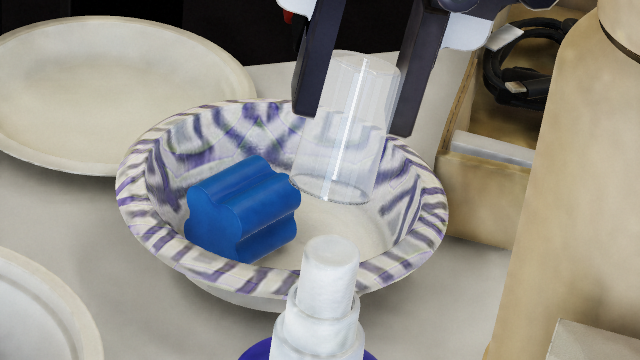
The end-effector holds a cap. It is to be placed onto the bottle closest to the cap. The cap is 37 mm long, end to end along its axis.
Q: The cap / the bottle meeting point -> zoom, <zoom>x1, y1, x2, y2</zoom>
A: <zoom>160, 10, 490, 340</zoom>
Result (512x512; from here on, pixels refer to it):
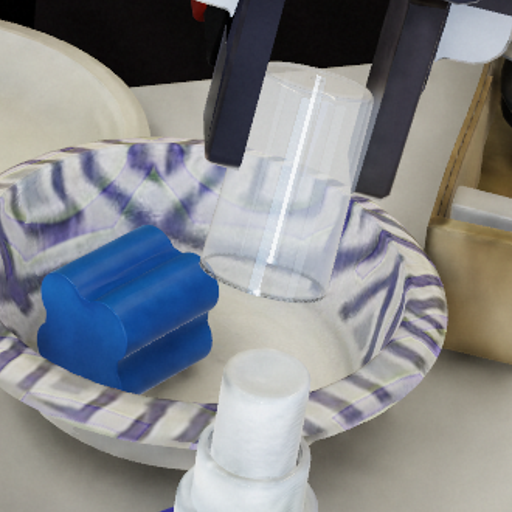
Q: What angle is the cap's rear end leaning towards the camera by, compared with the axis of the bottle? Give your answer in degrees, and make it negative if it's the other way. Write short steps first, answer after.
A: If it were straight, the cap would be seen about 55° from end-on
It's seen about 74° from end-on
Its rear end leans 74 - 55 = 19° further from the camera, so its leading end points nearer to the camera
Answer: -19
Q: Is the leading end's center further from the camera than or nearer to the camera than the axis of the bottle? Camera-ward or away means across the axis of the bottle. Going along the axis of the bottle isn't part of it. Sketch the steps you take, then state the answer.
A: Leading end at (262, 278), bottle at (267, 372)
Gap along the axis ≈ 23.3 mm
Pushed straight on, it lands at (249, 382)
Its miss has a component of 12.2 px nearer to the camera
Scale that way ≈ 3.36 px/mm
Offset = 12.2 / 3.36 = 3.6 mm
Answer: nearer
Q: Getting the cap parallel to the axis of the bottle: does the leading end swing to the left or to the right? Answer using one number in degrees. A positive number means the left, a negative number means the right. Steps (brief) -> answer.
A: Leading end at (262, 278)
30 mm back along its center line: (306, 117)
If it were straight, that would be at (281, 135)
The difference has a component of 22.0 px to the right
At about 5.85 px/mm, that's 22.0 / 5.85 = 3.8 mm
Its rear end leans asin(3.8 / 30) = 7° that way, so its leading end points to the left
Answer: -7
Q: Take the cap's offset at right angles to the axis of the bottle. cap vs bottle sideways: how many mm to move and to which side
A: 3.1 mm, right
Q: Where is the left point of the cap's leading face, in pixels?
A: (199, 261)
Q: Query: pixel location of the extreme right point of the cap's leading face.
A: (326, 294)
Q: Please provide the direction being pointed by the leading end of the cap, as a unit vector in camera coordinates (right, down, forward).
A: [-0.25, 0.93, 0.27]
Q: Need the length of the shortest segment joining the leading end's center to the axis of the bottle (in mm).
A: 4.8 mm
